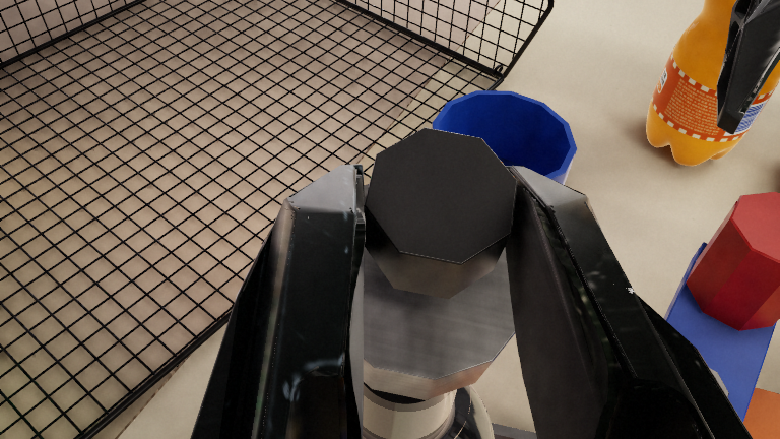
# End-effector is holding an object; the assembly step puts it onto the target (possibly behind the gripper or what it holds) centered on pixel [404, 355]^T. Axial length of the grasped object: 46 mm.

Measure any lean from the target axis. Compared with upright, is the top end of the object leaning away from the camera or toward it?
toward

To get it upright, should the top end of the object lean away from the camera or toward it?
away

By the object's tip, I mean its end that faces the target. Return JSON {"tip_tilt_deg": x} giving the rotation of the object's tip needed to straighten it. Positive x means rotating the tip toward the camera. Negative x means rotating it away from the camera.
{"tip_tilt_deg": 15}

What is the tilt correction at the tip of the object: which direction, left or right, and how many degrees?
Right, 2°

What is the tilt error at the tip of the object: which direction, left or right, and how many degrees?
Left, 2°

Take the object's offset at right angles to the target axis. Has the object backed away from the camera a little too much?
Yes

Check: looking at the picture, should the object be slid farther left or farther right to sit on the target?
Farther left
